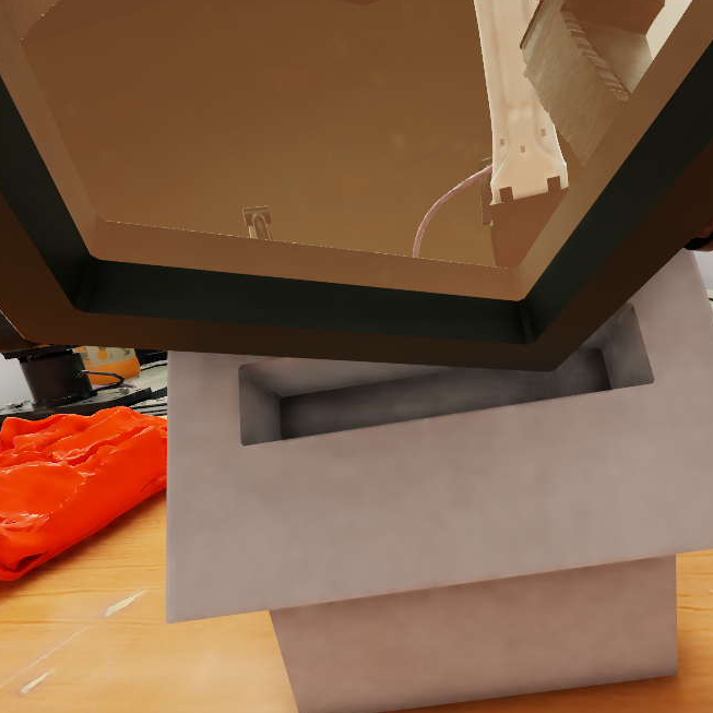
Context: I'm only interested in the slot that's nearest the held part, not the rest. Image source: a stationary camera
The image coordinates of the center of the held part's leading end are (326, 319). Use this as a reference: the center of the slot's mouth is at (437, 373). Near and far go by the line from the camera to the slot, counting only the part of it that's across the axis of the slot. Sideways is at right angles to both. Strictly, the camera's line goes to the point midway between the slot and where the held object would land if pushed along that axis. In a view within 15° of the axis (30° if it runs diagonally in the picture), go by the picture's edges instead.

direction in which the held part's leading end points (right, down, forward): [-0.26, 0.40, 0.88]
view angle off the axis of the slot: 20 degrees
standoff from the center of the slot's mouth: 18 mm
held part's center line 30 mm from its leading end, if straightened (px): (227, 157)
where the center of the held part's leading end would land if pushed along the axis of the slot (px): (354, 365)

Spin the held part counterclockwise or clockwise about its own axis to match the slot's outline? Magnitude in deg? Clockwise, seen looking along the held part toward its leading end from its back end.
counterclockwise, 4 degrees

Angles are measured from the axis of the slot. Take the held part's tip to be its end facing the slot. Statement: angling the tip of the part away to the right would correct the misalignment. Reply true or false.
true

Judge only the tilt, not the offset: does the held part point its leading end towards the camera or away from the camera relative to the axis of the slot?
towards

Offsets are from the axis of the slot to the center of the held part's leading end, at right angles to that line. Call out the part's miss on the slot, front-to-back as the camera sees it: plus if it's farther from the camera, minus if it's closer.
+7 mm

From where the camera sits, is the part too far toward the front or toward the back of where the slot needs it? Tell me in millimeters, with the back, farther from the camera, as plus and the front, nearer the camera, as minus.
+7 mm
